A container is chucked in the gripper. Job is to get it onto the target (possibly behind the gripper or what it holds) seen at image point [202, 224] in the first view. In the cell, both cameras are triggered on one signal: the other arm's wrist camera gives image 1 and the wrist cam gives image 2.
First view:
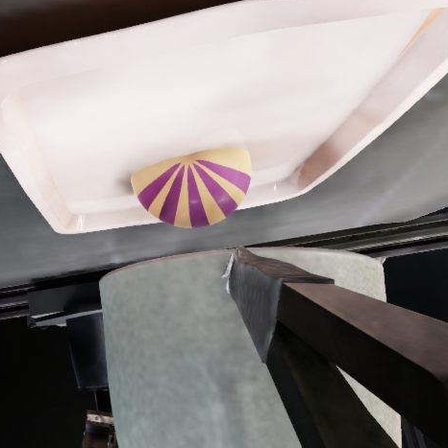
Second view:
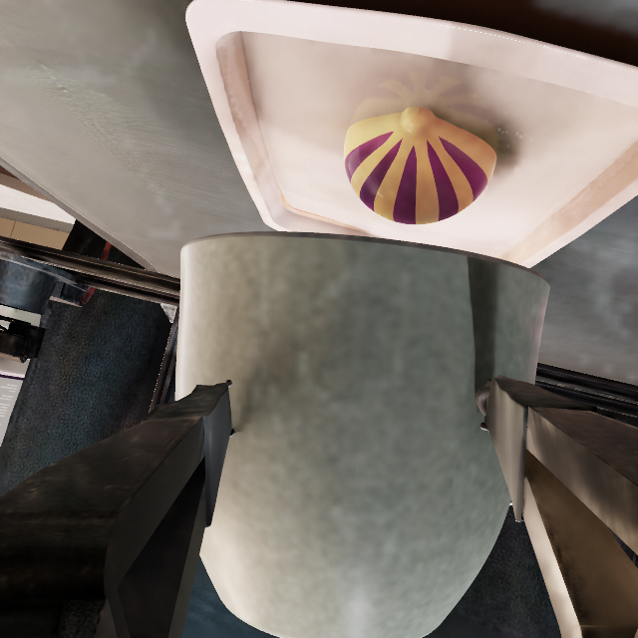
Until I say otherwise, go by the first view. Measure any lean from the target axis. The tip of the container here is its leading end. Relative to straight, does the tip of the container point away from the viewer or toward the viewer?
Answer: away
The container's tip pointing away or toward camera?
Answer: away
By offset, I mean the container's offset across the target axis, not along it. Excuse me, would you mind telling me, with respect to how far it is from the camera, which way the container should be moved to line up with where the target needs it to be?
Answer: Nearer the camera
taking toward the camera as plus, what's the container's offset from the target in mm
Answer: -10 mm
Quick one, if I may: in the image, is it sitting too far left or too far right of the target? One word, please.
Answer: right
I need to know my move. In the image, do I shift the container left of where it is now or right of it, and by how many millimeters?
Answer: Left of it, 8 mm
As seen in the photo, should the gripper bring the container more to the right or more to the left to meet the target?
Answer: It should bring it more to the left.
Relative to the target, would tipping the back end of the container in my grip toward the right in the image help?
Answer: Yes
